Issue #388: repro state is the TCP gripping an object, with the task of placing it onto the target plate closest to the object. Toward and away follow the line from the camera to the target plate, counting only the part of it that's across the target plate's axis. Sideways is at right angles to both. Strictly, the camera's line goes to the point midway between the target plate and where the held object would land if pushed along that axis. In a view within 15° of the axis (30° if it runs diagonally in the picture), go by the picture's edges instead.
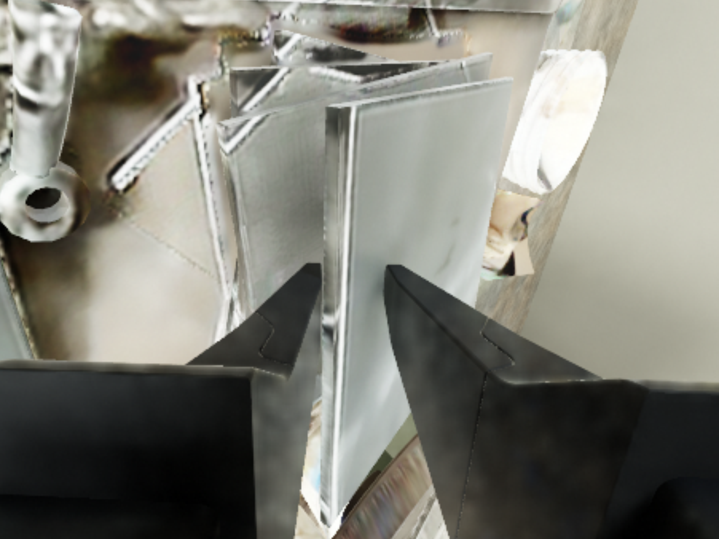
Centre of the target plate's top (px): [386, 240]
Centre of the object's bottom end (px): [426, 262]
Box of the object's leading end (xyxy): [318, 77, 503, 520]
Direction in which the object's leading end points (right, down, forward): [-0.75, -0.21, 0.63]
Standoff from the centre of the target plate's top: 18 mm
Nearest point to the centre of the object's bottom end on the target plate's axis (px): [426, 261]
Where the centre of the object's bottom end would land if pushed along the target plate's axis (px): [387, 241]
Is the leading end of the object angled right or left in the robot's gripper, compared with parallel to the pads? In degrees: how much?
Hard to tell from this view: probably between 74.0° left and 40.0° left. A closer look or another angle would help.
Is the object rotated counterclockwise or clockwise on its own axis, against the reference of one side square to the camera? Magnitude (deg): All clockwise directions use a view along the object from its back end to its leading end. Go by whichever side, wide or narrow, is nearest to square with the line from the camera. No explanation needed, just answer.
29.9° counterclockwise
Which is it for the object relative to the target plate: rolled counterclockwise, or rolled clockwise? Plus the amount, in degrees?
7.8° clockwise
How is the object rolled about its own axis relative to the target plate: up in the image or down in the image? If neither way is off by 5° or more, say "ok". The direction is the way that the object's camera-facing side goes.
Up
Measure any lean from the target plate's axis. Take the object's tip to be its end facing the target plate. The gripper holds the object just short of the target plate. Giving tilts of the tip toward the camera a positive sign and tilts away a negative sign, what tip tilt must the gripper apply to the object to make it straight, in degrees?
-6.9°
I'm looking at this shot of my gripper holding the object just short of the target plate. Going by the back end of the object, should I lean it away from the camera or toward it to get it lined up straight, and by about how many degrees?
Toward the camera, 6.9°
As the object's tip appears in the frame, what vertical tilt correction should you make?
Tip tilted up
